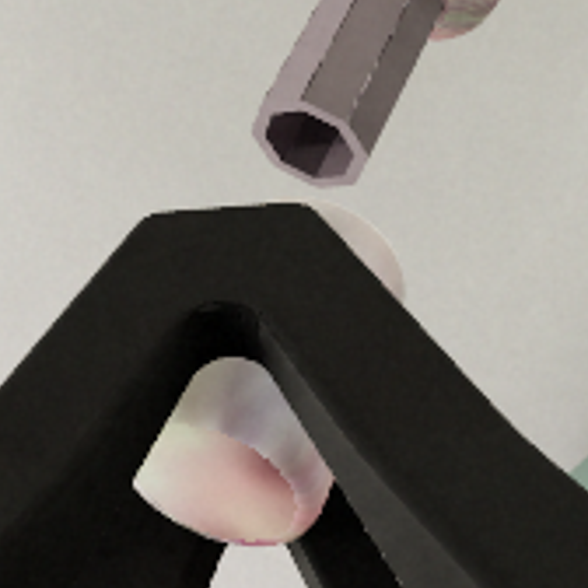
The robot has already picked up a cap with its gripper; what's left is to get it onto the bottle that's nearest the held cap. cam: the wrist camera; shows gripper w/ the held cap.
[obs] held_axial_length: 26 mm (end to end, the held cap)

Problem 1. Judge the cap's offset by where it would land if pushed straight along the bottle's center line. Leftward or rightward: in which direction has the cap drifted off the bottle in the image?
Rightward

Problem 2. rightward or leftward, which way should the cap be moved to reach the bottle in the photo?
leftward

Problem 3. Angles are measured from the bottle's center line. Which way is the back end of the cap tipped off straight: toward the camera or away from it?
The back end is tipped toward the camera.

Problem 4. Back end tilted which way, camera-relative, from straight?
Toward the camera.

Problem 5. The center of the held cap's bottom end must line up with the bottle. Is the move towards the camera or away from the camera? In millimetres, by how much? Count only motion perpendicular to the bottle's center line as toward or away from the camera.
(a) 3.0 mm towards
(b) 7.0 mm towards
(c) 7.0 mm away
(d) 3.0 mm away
c
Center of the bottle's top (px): (308, 145)
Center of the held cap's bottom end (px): (318, 265)
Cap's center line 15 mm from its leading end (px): (261, 383)
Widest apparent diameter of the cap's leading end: 187 px
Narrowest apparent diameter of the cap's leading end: 131 px
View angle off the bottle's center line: 53°
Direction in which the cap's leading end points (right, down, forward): [0.33, -0.69, 0.64]
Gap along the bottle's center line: 16.6 mm
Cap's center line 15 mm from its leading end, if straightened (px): (251, 400)
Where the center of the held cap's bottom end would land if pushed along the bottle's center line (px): (383, 133)
